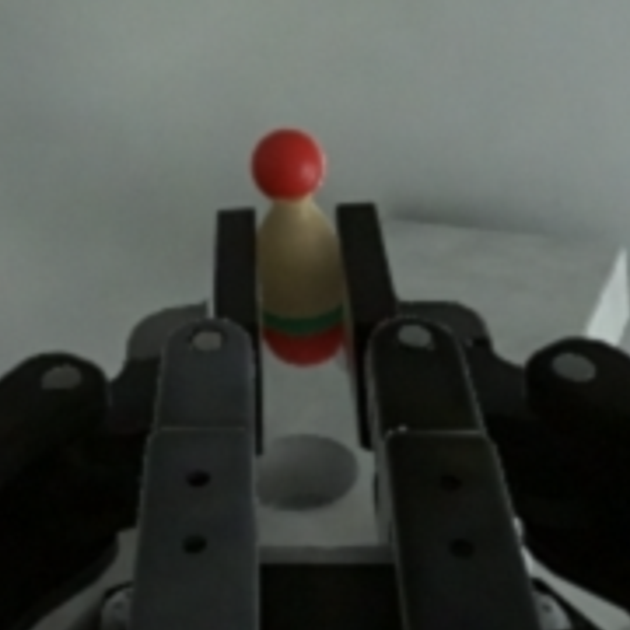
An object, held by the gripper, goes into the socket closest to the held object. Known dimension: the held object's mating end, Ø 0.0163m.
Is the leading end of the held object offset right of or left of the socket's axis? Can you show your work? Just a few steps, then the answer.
Leading end at (306, 345), socket at (297, 470)
Gap along the axis ≈ 23.0 mm
Pushed straight in, it lands at (320, 470)
Its miss has a component of 22.3 px right
Scale that way ≈ 5.83 px/mm
Offset = 22.3 / 5.83 = 3.8 mm
=> Right
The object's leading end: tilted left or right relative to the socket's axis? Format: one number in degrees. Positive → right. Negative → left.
-1
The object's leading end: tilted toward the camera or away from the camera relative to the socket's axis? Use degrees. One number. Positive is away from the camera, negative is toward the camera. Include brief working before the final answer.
If it were straight, the object would be seen about 61° from end-on
It's seen about 53° from end-on
Its back end leans 61 - 53 = 8° toward the camera, so its leading end points away from the camera
=> 8
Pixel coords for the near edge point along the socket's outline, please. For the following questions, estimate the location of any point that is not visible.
(301, 511)
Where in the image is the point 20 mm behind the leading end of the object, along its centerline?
(295, 241)
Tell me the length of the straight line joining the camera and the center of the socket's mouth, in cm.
21.0 cm
